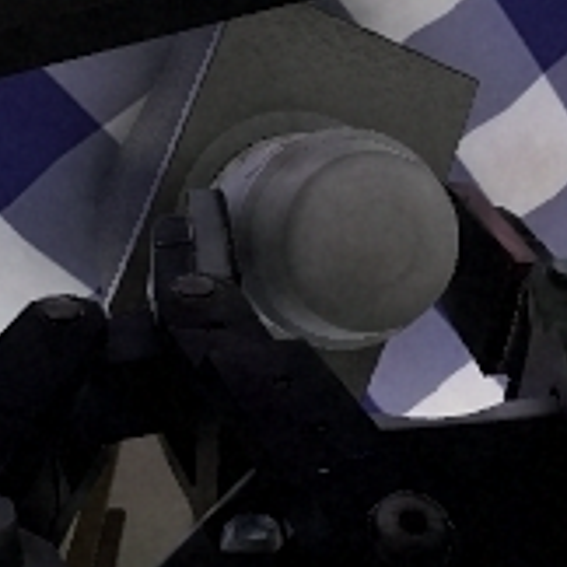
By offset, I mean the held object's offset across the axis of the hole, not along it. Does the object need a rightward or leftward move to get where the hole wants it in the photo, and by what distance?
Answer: Rightward, 2.2 mm
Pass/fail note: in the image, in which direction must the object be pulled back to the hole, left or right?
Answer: Right
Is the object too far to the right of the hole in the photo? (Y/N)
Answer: N
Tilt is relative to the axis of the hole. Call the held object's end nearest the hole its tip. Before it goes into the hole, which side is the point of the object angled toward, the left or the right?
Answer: It's angled toward the right.
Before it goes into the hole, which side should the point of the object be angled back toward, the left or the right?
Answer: It should be angled back toward the left.
